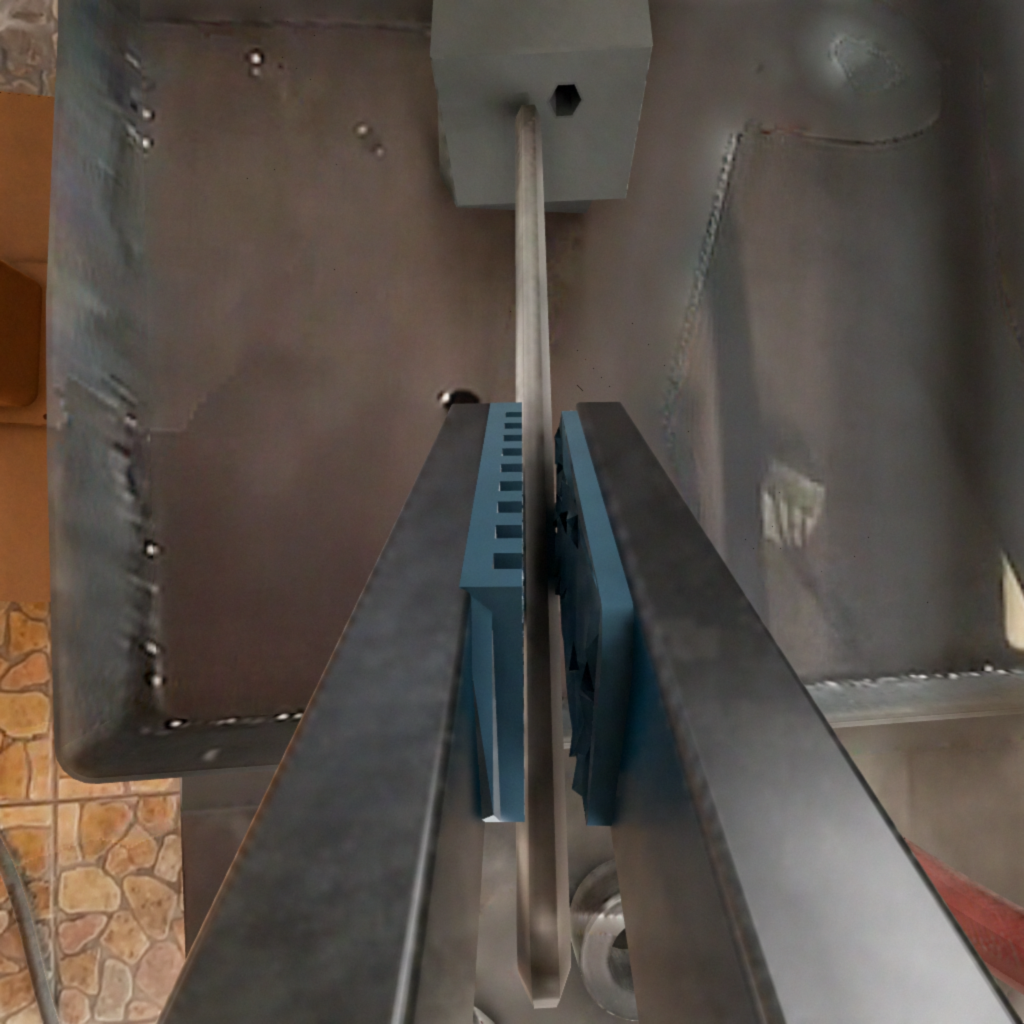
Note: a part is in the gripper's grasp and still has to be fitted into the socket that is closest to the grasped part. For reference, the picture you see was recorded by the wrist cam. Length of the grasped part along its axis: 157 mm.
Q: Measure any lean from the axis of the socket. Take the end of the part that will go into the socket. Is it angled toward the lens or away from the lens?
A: Away from the lens

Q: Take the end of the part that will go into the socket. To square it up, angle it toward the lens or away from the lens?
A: Toward the lens

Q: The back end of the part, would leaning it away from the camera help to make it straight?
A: Yes

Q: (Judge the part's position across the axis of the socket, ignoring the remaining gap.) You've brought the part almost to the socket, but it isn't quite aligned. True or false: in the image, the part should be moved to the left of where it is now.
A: False

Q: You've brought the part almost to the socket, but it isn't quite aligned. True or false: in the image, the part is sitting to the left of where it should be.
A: True

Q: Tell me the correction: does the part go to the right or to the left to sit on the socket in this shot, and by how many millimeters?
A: To the right, 8 millimeters
